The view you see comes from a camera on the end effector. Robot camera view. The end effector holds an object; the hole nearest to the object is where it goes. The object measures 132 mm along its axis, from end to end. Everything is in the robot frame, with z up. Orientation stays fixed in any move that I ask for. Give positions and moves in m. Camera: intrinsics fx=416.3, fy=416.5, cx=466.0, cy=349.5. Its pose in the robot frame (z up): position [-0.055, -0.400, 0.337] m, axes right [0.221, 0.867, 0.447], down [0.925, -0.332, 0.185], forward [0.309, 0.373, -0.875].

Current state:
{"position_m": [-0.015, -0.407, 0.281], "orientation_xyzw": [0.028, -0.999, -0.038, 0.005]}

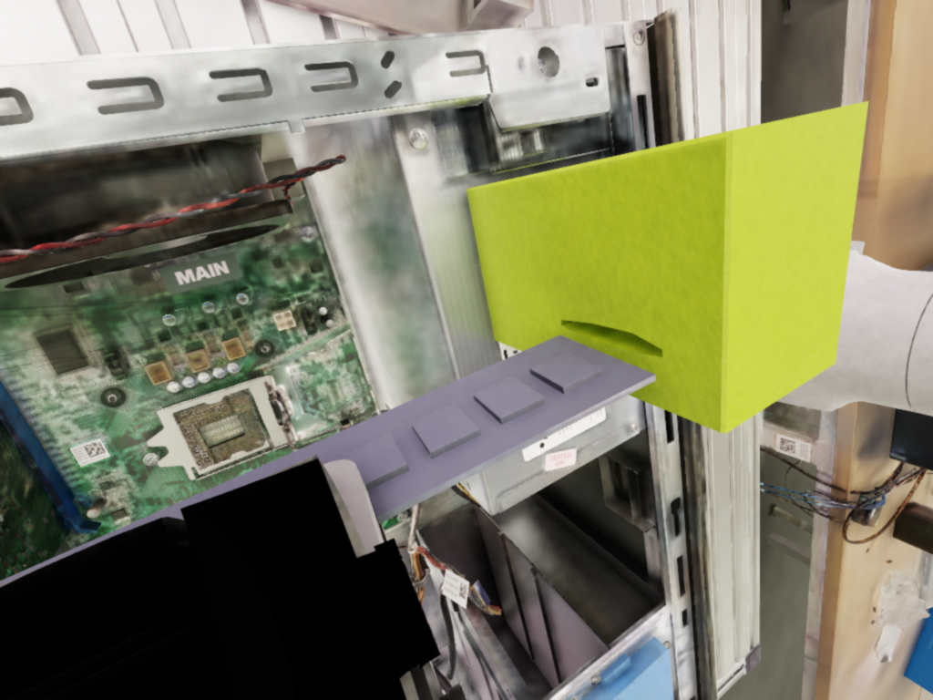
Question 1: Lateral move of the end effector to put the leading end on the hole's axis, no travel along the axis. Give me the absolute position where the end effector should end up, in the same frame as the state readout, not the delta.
[-0.017, -0.407, 0.277]
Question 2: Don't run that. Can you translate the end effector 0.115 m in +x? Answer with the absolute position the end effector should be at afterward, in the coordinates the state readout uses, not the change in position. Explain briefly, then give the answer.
Now at [-0.015, -0.407, 0.281]
Move by [0.115, 0.000, 0.000]
x: -0.015 + 0.115 = 0.100
y: -0.407 + 0.000 = -0.407
z: 0.281 + 0.000 = 0.281
Answer: [0.100, -0.407, 0.281]
